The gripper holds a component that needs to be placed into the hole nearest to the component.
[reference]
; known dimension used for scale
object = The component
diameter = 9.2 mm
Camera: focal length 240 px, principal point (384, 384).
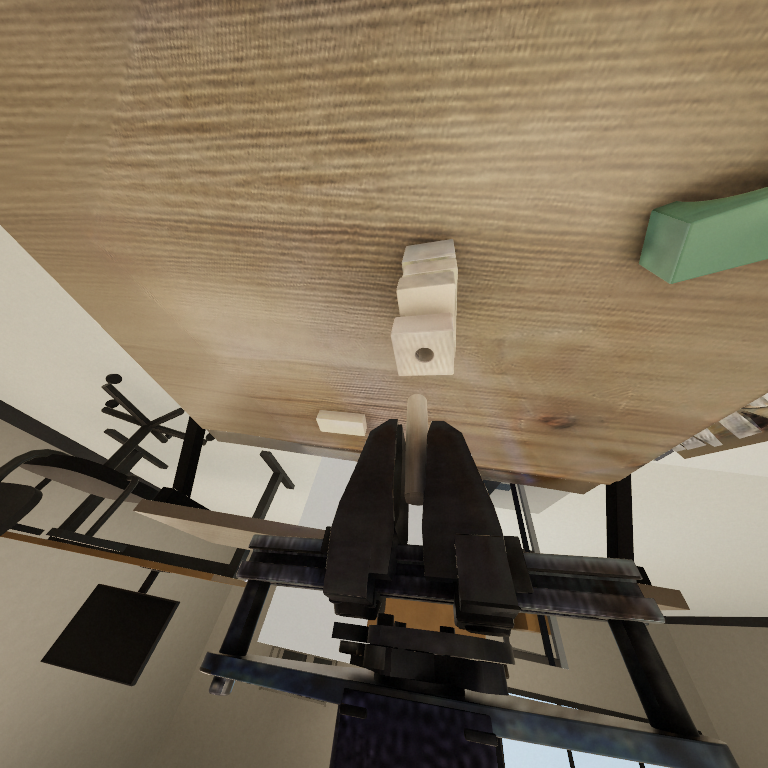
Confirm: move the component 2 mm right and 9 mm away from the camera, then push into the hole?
Not yet. That move goes the wrong way. Tilt the component's back end 3 degrees left and 7 degrees away from the camera, pivoting on its leading end. Move the component 2 mm right and 9 mm towards the camera. Then push it straight in.

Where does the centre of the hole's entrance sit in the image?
(424, 355)

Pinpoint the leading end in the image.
(417, 400)

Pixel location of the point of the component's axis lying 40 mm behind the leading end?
(416, 477)

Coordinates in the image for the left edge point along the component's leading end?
(407, 400)

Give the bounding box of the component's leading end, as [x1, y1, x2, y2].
[407, 393, 426, 407]

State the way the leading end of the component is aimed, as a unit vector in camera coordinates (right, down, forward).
[0.11, -0.63, 0.77]

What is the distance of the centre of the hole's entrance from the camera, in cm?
12.8 cm

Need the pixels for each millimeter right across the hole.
1.9

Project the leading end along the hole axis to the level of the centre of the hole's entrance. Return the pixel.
(419, 367)
